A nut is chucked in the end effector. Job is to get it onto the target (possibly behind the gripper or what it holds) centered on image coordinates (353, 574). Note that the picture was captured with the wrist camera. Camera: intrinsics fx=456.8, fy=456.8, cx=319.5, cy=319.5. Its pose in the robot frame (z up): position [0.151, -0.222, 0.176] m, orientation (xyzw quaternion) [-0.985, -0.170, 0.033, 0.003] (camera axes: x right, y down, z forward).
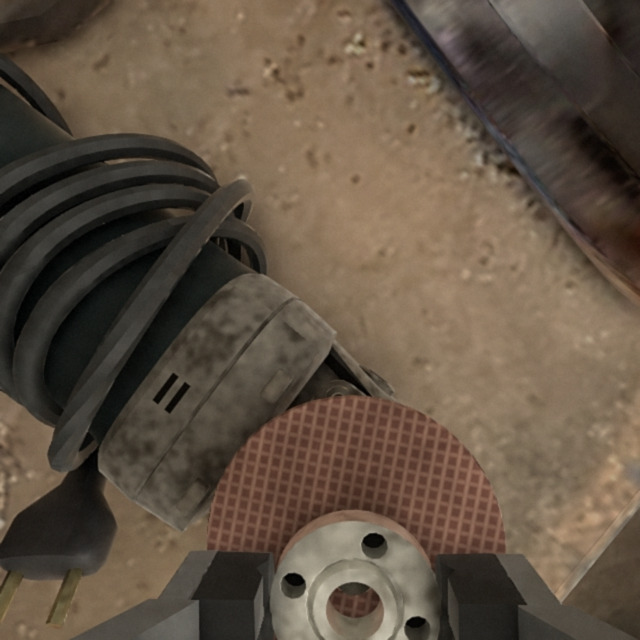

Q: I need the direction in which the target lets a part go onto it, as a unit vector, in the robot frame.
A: [0.00, 0.00, -1.00]
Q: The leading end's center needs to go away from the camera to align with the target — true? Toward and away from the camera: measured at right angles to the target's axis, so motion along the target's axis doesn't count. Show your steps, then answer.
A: Leading end at (354, 590), target at (353, 574)
Gap along the axis ≈ 1.4 mm
Pushed straight on, it lands at (354, 586)
Its miss has a component of 11.6 px away from the camera
Scale that way ≈ 5.37 px/mm
Offset = 11.6 / 5.37 = 2.2 mm
Final answer: no
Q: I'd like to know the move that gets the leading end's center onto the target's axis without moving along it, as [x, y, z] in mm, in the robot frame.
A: [-0.8, 2.0, 0.0]
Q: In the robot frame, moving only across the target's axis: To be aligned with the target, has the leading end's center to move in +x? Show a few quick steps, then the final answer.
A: Move right ≈ -0.1 mm, along [0.94, 0.35, 0.00]
Move away from the camera ≈ -2.2 mm, along [0.35, -0.94, 0.00]
x: -0.1 × 0.94 + -2.2 × 0.35 = -0.9 mm
Final answer: no
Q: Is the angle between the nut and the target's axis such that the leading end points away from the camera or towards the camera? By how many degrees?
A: 0°
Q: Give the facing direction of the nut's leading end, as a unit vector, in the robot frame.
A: [-0.01, 0.01, -1.00]
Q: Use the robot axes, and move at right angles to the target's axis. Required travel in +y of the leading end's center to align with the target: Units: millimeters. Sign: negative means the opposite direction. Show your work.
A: Move right ≈ -0.1 mm, along [0.94, 0.35, 0.00]
Move away from the camera ≈ -2.2 mm, along [0.35, -0.94, 0.00]
y: -0.1 × 0.35 + -2.2 × -0.94 = 2.0 mm
Final answer: 2.0
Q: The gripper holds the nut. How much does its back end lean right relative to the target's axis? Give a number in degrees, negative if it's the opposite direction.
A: 0
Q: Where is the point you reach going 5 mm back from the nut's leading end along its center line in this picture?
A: (354, 607)
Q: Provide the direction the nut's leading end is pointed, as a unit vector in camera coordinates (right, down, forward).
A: [0.06, 0.01, 1.00]
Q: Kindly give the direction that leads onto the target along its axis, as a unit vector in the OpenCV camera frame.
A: [0.07, 0.02, 1.00]
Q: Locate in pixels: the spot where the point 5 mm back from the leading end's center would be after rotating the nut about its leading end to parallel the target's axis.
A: (354, 607)
